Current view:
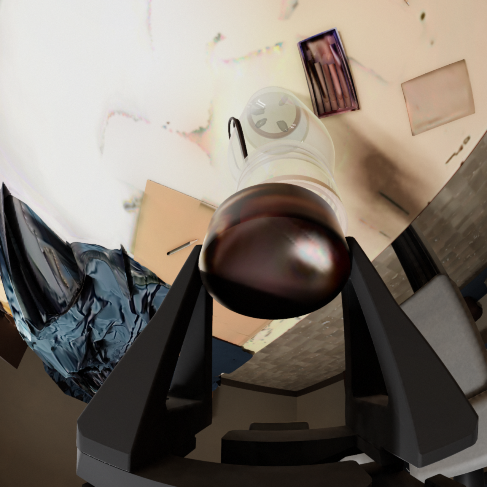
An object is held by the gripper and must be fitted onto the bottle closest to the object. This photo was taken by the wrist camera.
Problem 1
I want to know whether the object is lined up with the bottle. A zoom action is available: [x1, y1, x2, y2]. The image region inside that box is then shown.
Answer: [140, 90, 400, 350]
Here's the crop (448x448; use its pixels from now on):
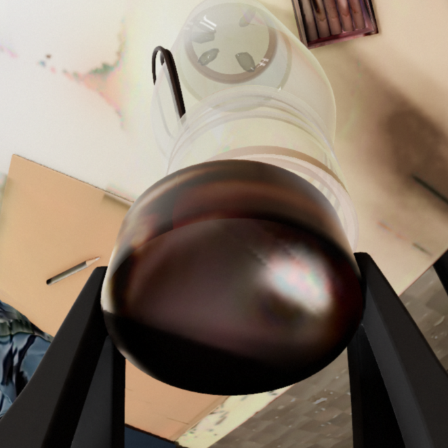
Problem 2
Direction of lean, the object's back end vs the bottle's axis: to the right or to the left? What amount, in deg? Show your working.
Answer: Leading end at (231, 261)
20 mm back along its center line: (233, 327)
If it were straight, that would be at (232, 327)
The difference has a component of 1.2 px to the right
At about 5.02 px/mm, that's 1.2 / 5.02 = 0.2 mm
Its back end leans asin(0.2 / 20) = 1° that way, so its leading end points to the left
=> 1 deg right
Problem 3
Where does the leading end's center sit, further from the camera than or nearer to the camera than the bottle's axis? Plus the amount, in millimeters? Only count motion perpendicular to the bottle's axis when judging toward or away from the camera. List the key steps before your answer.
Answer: Leading end at (231, 261), bottle at (260, 247)
Gap along the axis ≈ 0.4 mm
Pushed straight on, it lands at (231, 260)
Its miss has a component of 11.5 px further from the camera
Scale that way ≈ 3.35 px/mm
Offset = 11.5 / 3.35 = 3.4 mm
=> 3.4 mm further
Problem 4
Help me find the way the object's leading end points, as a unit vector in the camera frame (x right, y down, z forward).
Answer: [0.07, -0.65, 0.75]
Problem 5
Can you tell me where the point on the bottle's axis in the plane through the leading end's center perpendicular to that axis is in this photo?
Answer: (261, 248)
